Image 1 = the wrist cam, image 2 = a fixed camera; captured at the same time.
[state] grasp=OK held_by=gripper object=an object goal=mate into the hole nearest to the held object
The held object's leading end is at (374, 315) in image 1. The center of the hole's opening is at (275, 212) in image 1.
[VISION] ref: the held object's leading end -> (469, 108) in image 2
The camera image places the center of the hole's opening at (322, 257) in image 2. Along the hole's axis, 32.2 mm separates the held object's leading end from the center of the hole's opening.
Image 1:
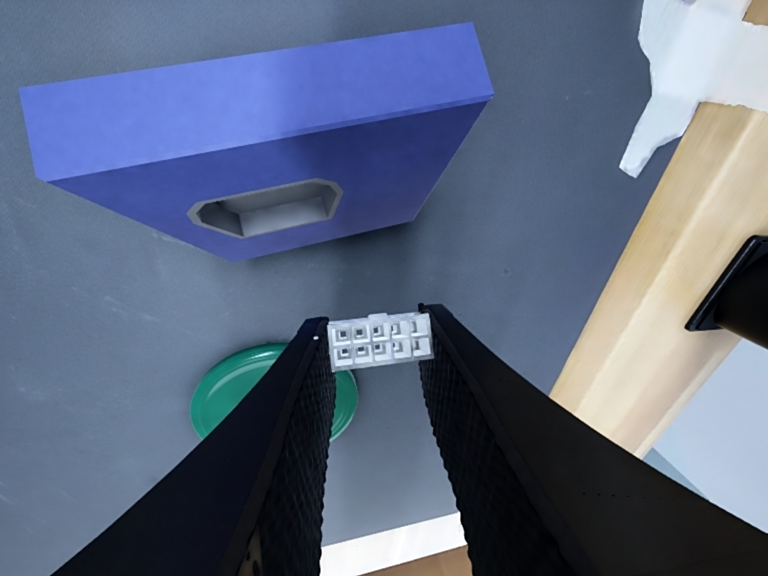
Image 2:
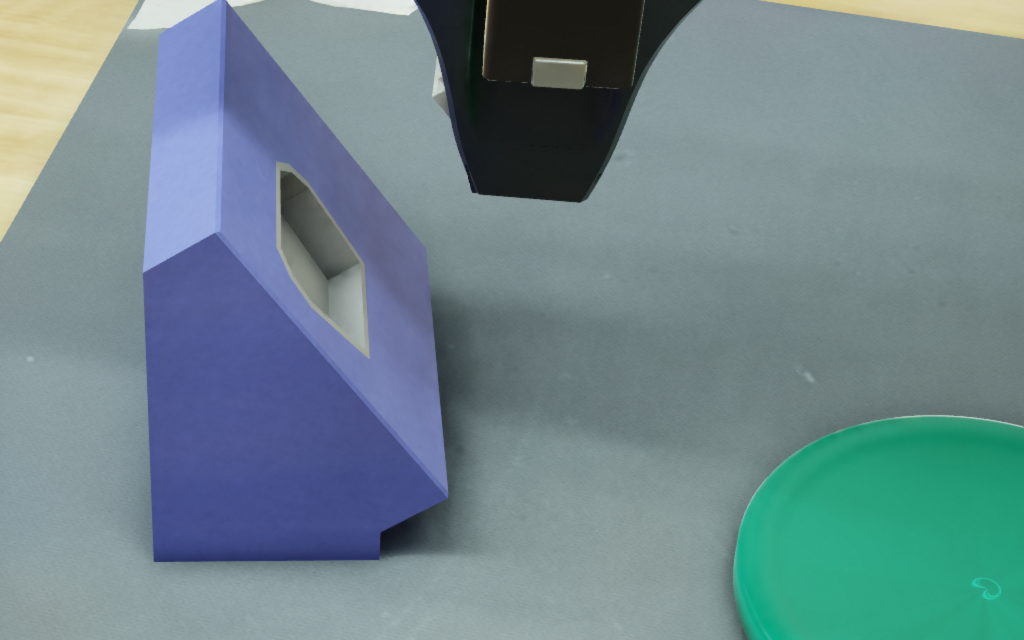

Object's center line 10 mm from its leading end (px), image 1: (378, 354)
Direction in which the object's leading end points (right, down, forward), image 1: [-0.11, -0.99, 0.11]
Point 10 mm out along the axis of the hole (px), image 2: (370, 231)
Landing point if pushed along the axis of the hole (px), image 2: (316, 193)
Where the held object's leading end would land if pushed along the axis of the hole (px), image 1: (343, 196)

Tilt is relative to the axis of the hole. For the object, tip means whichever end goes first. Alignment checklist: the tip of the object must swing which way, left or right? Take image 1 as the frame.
left

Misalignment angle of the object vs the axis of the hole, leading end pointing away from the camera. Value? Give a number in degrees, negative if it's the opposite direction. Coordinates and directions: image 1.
2

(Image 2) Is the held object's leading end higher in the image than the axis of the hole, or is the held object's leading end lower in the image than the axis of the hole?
Higher
